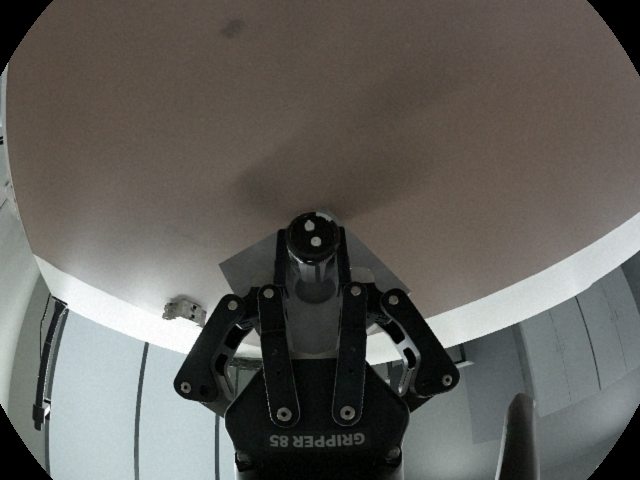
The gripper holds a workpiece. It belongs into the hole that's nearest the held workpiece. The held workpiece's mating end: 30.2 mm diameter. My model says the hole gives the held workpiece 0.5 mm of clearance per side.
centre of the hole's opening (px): (314, 284)
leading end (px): (313, 262)
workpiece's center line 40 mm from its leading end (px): (313, 237)
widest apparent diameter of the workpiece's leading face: 43 px
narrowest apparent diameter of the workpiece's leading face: 40 px
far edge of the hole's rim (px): (314, 265)
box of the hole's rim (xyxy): [293, 265, 336, 304]
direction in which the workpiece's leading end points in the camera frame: [-0.01, 0.44, 0.90]
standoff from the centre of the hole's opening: 11 mm
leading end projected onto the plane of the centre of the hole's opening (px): (314, 270)

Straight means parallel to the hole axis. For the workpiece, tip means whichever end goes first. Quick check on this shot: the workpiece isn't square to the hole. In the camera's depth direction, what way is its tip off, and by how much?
Away from the camera, 11.0°

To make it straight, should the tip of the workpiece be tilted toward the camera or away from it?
The tip should be tilted 11.0° toward the camera.

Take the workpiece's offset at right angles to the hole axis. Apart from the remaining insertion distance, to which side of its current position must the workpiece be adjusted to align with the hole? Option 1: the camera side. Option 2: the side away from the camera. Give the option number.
1

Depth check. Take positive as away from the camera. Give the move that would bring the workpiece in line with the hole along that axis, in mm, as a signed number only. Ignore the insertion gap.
-11
